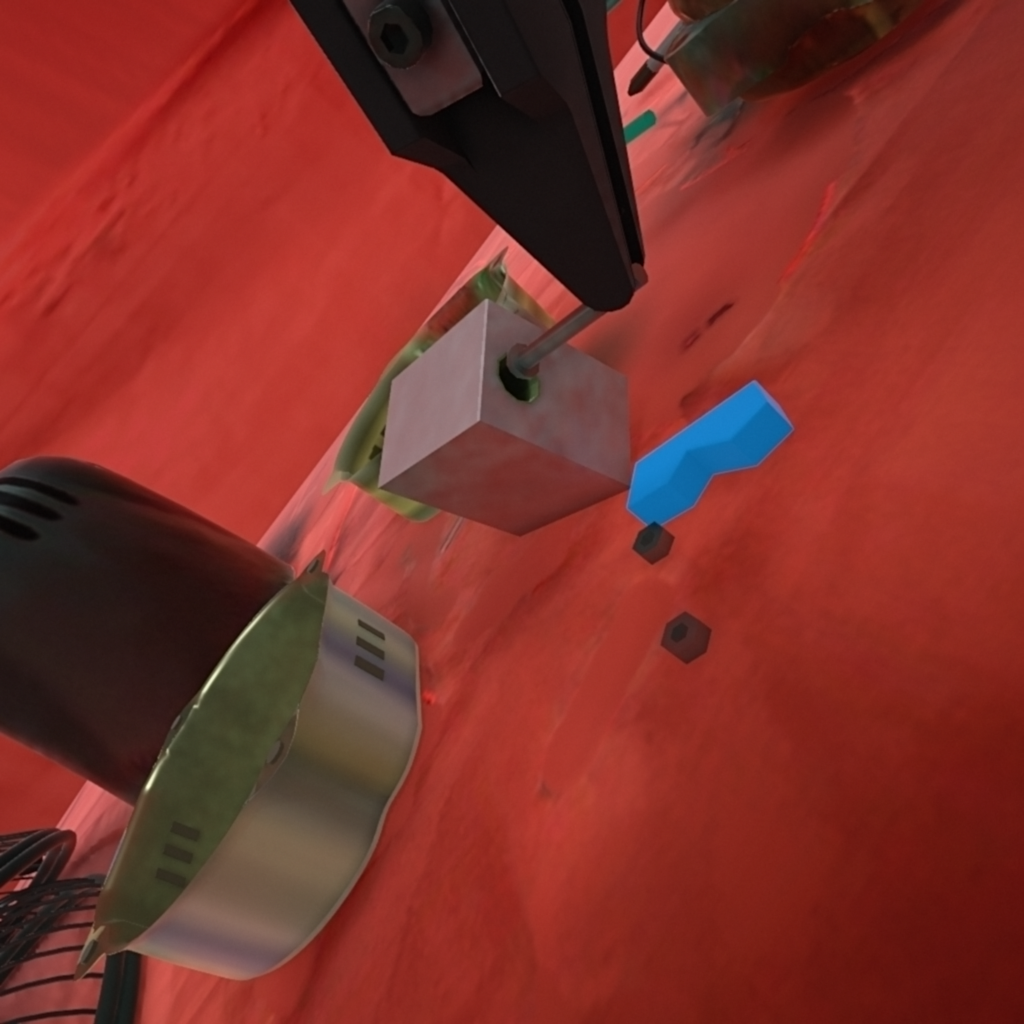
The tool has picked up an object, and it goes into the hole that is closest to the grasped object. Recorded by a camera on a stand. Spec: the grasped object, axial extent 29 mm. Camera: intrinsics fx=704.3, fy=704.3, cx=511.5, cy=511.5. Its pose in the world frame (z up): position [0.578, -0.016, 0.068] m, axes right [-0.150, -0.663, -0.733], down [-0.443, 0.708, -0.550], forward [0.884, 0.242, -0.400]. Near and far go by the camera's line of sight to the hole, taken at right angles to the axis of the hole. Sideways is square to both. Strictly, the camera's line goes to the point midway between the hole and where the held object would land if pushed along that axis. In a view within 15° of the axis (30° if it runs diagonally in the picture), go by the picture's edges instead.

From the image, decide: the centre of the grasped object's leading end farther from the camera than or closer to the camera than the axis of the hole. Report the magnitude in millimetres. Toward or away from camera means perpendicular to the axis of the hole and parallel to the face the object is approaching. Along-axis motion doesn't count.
closer, 1.5 mm
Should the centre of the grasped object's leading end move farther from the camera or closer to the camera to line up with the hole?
farther
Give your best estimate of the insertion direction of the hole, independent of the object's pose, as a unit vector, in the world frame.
[0.60, 0.80, 0.00]
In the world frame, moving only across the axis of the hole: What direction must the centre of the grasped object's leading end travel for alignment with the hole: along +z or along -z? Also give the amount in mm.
-z, 2.3 mm
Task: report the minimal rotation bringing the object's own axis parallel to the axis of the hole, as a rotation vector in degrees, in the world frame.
[1, -1, 1]
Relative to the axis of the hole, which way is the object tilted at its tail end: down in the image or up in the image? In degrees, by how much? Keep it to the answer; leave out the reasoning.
up, 1 degree
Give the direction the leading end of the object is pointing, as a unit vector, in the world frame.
[0.62, 0.79, -0.02]
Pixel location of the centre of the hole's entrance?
[518, 378]
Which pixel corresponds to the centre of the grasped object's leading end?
[516, 366]
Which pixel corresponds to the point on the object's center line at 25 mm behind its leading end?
[621, 288]
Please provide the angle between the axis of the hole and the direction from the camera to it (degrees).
49 degrees
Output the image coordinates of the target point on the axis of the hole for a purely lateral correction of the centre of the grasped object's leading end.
[527, 372]
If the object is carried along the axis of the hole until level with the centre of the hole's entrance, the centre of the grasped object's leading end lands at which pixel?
[508, 372]
